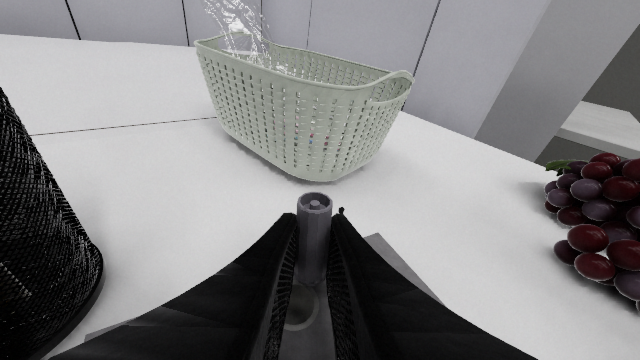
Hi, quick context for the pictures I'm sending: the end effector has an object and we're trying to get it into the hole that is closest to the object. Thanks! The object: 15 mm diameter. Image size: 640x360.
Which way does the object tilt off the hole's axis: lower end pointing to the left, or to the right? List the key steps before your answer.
Lower end at [310, 270]
30 mm back along its center line: [314, 215]
If it were straight, that would be at [321, 219]
The difference has a component of 7.7 px to the left
At about 2.79 px/mm, that's 7.7 / 2.79 = 2.8 mm
Its rear end leans asin(2.8 / 30) = 5° that way, so its lower end points to the right
Answer: right

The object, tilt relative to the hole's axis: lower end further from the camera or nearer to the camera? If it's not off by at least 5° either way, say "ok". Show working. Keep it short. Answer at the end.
Lower end at [310, 270]
30 mm back along its center line: [314, 215]
If it were straight, that would be at [321, 219]
The difference has a component of 3.0 px further from the camera
At about 1.91 px/mm, that's 3.0 / 1.91 = 1.6 mm
Its rear end leans asin(1.6 / 30) = 3° that way, so its lower end points nearer to the camera
Answer: ok

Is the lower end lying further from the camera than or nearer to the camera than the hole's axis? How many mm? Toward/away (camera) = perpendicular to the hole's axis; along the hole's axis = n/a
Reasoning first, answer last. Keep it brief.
Lower end at [310, 270], hole at [294, 303]
Gap along the axis ≈ 9.5 mm
Pushed straight in, it lands at [307, 283]
Its miss has a component of 22.0 px further from the camera
Scale that way ≈ 2.23 px/mm
Offset = 22.0 / 2.23 = 9.9 mm
Answer: 9.9 mm further
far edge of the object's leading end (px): [312, 256]
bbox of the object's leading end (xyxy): [292, 256, 328, 286]
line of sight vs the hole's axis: 28°
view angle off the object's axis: 38°
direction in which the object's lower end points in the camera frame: [-0.06, 0.86, 0.50]
